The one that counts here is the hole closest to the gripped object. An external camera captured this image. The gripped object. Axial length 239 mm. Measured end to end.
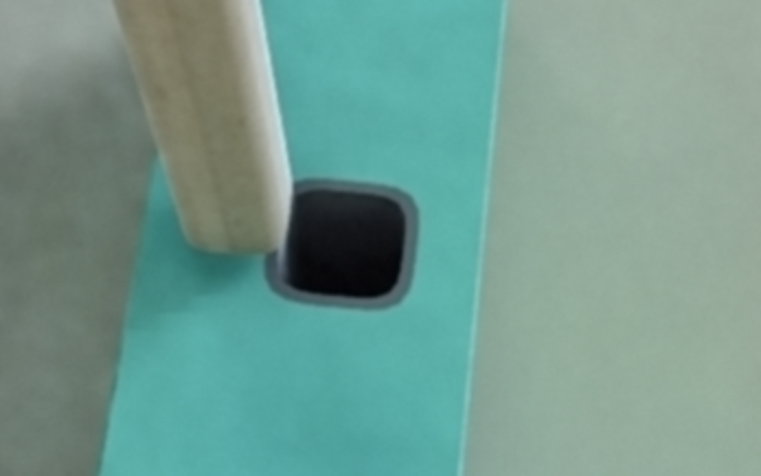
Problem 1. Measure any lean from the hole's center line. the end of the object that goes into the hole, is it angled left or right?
right
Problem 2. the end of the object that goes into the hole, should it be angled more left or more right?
left
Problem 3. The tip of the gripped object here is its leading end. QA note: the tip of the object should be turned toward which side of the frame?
Left
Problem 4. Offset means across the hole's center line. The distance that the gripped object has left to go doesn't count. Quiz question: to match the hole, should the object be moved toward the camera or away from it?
Toward it
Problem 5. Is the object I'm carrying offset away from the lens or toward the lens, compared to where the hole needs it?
It's offset away from the lens.
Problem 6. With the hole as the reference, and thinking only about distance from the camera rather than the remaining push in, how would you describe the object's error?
Further from the camera than the target
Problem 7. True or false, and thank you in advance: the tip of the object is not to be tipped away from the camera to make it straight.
True
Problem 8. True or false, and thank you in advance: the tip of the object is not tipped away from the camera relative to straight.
False
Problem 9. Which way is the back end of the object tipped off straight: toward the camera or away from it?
The back end is tipped toward the camera.
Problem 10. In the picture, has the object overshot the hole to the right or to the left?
It has overshot to the left.
